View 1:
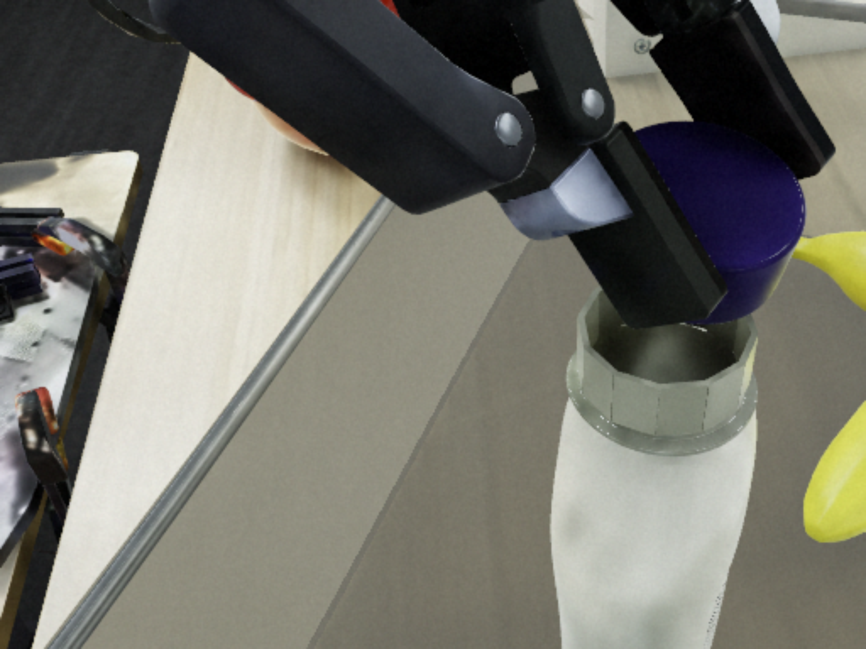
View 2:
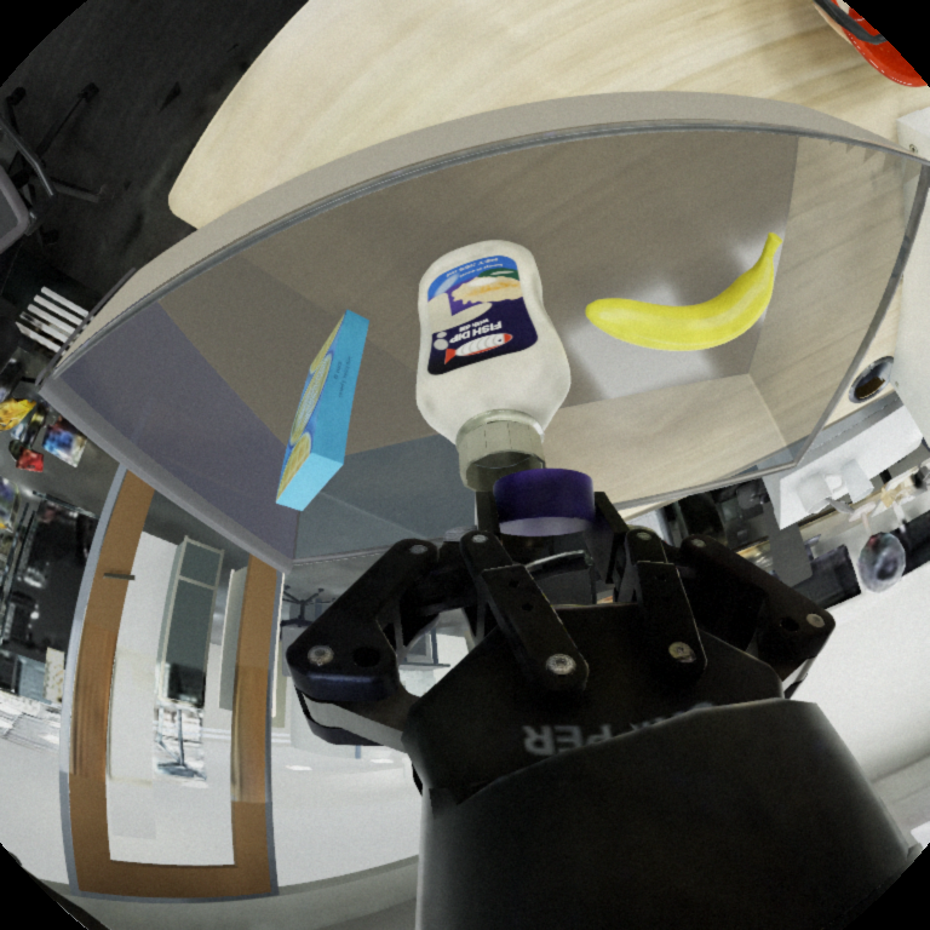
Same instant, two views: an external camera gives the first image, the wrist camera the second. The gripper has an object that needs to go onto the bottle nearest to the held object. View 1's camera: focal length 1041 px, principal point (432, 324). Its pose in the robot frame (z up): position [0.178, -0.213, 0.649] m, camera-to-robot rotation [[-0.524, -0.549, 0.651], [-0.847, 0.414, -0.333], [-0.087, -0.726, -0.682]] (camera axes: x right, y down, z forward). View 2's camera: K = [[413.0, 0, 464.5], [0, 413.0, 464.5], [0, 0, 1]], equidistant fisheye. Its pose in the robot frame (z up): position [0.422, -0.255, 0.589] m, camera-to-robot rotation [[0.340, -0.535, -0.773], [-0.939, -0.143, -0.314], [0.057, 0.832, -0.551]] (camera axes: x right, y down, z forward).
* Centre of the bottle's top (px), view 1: (666, 324)
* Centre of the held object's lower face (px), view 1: (681, 246)
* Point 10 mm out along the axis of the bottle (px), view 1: (670, 288)
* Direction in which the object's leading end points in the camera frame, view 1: [-0.07, 0.57, 0.82]
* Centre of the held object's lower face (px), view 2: (542, 484)
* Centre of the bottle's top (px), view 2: (503, 474)
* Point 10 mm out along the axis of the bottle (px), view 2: (506, 495)
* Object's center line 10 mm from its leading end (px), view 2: (543, 508)
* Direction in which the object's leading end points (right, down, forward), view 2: [0.01, -0.94, 0.33]
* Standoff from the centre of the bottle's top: 9 mm
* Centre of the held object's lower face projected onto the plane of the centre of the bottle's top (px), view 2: (539, 466)
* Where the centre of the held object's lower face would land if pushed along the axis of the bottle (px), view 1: (678, 277)

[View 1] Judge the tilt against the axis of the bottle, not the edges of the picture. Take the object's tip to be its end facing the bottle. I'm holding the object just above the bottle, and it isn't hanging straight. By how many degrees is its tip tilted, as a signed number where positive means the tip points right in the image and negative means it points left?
-11°

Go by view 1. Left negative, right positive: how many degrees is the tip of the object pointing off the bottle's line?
-11°

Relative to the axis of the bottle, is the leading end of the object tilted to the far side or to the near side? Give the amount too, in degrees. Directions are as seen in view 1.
10° to the far side

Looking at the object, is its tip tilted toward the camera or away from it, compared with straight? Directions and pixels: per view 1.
away

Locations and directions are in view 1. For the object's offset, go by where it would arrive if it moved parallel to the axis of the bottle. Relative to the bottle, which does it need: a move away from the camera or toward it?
toward

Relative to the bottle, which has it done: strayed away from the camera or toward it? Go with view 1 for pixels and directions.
away

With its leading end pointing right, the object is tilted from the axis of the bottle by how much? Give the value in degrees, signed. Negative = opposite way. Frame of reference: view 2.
6

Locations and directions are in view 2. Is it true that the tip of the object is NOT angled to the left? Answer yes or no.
yes
